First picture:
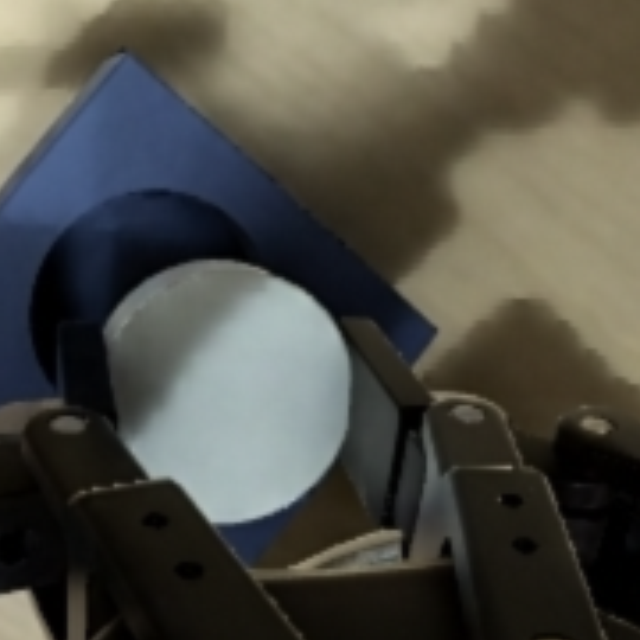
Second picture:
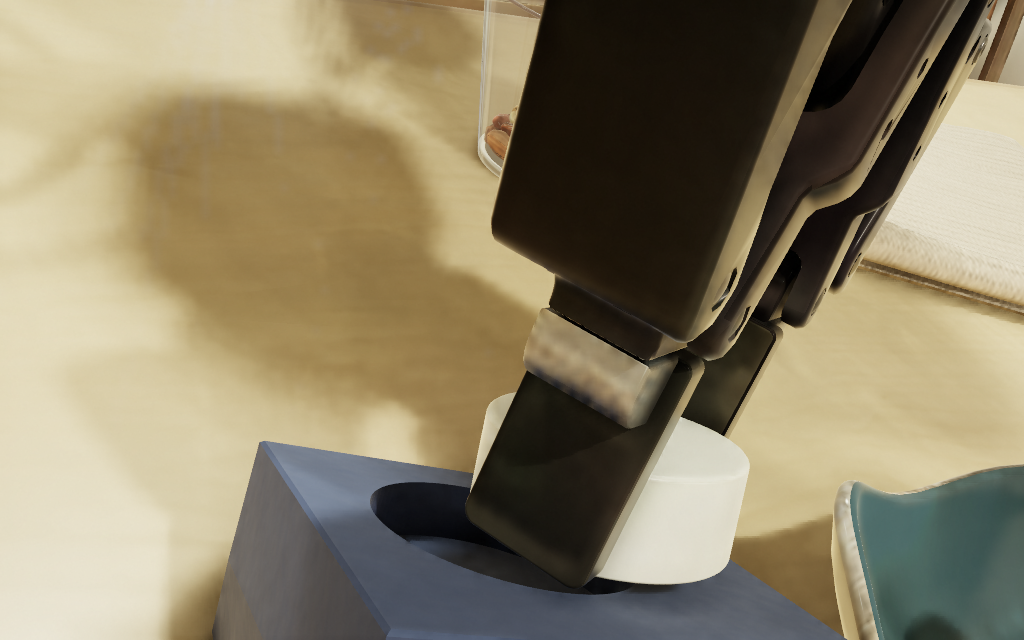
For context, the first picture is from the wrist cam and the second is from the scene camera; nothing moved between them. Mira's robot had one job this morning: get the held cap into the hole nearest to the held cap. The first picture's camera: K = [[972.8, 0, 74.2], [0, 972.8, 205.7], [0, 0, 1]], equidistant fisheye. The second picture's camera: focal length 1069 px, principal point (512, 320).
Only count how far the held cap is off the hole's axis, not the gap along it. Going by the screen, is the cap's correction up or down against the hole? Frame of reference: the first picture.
The correction is up on the screen.

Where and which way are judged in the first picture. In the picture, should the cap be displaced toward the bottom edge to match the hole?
No

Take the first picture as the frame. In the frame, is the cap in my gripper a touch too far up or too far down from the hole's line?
down

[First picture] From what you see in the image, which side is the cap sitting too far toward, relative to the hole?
The right

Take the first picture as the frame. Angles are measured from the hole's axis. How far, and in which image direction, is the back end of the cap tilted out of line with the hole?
6° to the left

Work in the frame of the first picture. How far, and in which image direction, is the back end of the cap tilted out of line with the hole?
6° to the left

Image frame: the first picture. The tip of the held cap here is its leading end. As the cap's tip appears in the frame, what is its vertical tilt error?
Tip tilted down
